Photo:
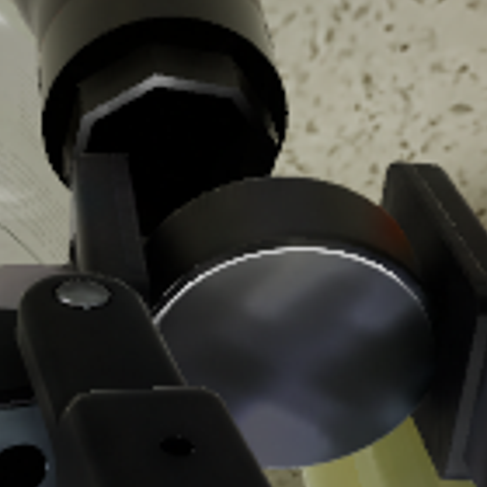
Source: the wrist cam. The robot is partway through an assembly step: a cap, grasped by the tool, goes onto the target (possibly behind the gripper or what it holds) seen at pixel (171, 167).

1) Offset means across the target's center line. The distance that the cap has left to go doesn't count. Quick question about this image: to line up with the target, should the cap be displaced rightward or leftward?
It should be displaced leftward.
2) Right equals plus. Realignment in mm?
-8 mm
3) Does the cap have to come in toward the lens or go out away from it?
in
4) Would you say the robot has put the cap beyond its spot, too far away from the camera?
Yes
